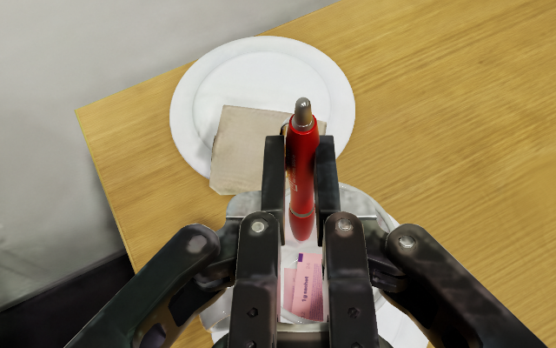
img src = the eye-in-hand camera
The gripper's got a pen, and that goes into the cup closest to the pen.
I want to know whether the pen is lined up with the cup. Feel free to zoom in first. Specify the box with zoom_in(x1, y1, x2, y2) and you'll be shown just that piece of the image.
zoom_in(140, 48, 440, 348)
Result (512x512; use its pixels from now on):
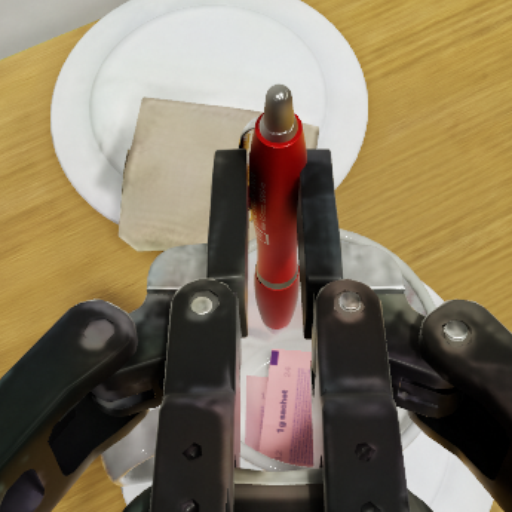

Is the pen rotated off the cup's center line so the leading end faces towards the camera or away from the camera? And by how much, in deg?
towards, 1 degree

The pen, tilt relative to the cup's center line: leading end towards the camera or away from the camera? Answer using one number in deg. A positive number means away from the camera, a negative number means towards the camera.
-1

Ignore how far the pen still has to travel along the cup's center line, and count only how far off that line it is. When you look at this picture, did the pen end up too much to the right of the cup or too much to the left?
left

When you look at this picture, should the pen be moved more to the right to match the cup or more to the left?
right

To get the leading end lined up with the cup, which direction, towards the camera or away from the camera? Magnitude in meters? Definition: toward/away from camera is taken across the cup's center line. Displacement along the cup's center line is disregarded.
towards, 0.002 m

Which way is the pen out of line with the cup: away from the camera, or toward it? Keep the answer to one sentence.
It is out of line away from the camera.
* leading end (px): (276, 329)
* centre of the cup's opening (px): (314, 342)
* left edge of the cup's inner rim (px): (194, 327)
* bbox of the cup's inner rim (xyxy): [194, 233, 437, 466]
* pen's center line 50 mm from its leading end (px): (276, 271)
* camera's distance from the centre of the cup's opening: 27.4 cm
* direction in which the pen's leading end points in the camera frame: [0.04, 0.46, 0.89]
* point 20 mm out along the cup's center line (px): (317, 323)
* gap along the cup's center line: 0.002 m
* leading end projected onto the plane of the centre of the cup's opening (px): (276, 330)
